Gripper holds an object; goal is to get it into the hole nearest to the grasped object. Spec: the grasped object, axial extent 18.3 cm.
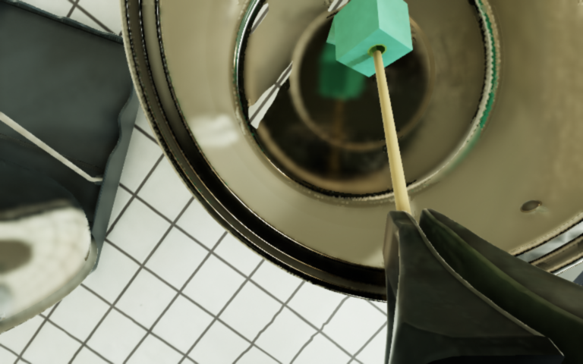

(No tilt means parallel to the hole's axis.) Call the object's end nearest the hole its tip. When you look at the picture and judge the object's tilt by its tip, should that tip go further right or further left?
The tip should go further right.
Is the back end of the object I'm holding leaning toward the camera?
Yes.
